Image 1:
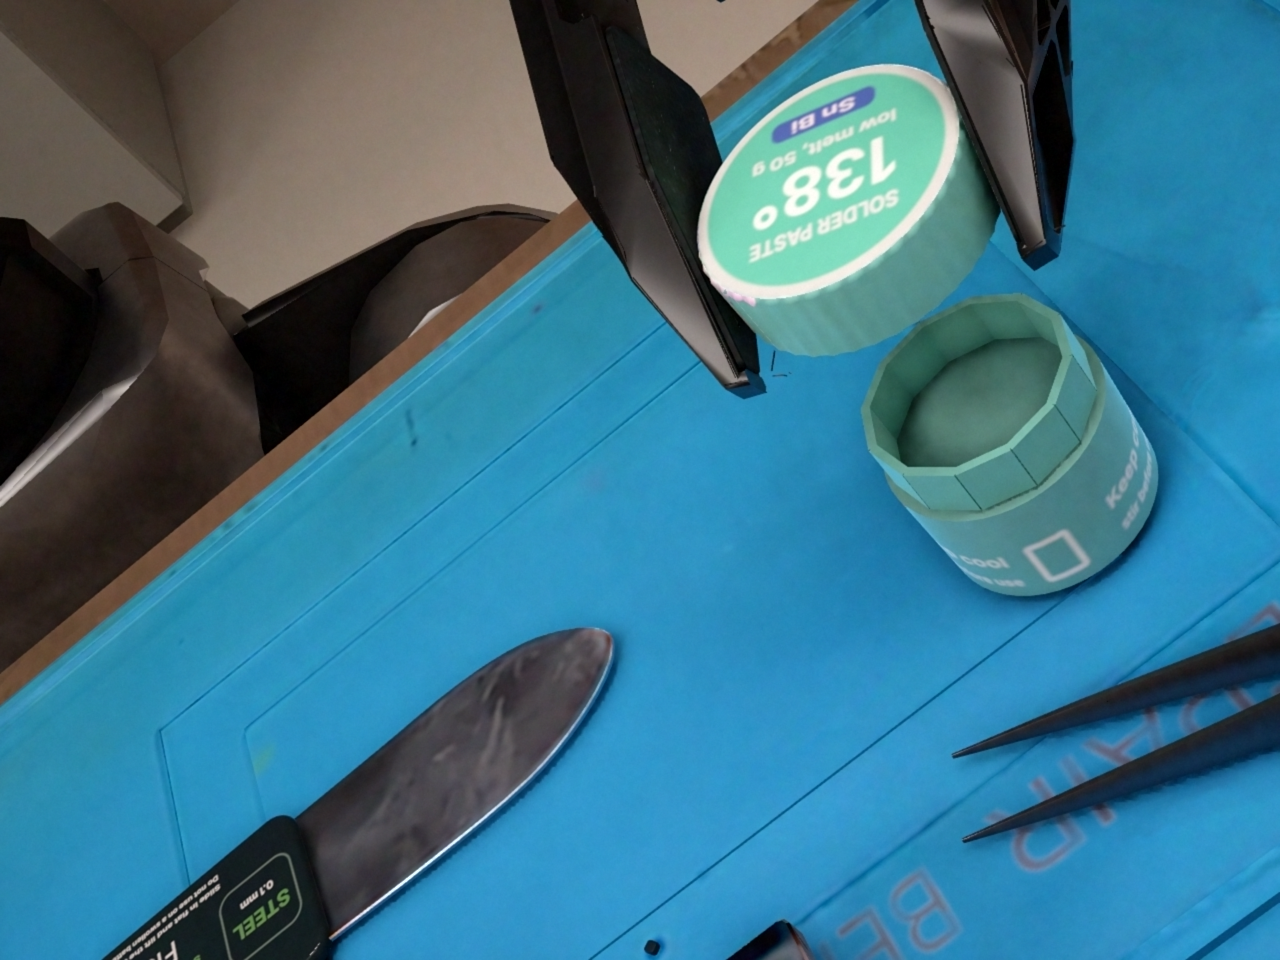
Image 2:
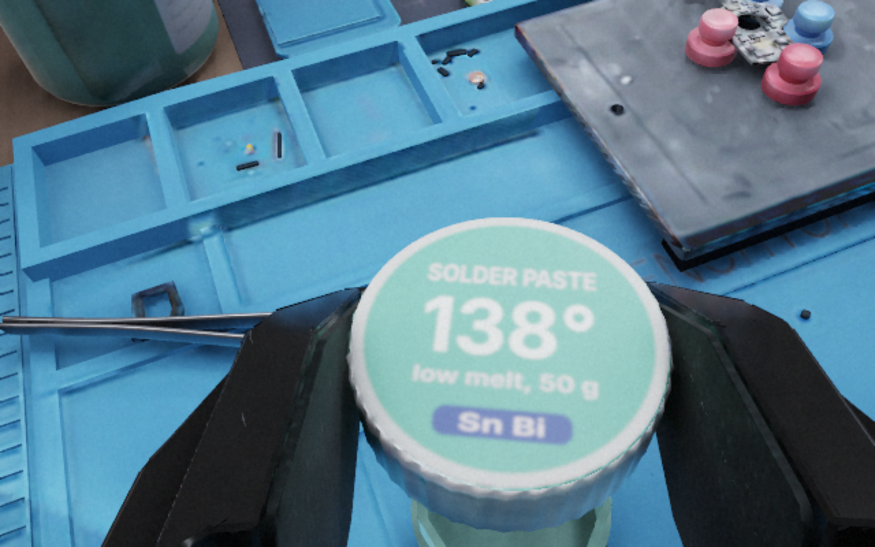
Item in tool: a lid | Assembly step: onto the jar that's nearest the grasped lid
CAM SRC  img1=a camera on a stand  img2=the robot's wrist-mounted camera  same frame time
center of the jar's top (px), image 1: [963, 383]
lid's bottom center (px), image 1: [868, 237]
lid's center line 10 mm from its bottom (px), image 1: [831, 188]
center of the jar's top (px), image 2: [511, 485]
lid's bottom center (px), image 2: [504, 385]
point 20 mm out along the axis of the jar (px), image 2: [517, 437]
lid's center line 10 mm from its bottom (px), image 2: [507, 344]
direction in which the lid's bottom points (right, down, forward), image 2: [0.04, 0.61, 0.79]
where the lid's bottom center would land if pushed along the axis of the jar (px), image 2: [499, 474]
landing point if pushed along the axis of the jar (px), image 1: [978, 386]
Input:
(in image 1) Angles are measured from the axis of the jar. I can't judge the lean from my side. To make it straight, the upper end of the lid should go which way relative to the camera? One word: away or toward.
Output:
away
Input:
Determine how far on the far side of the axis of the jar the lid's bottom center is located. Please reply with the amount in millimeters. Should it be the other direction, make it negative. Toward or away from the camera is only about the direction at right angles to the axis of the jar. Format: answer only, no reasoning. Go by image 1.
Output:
-2
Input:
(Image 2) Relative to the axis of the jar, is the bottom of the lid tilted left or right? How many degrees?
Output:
0 degrees
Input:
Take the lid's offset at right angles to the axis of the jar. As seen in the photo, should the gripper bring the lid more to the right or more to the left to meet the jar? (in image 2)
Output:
It should bring it more to the right.
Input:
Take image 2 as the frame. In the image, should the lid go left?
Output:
No
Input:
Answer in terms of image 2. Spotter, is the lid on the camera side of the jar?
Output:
No
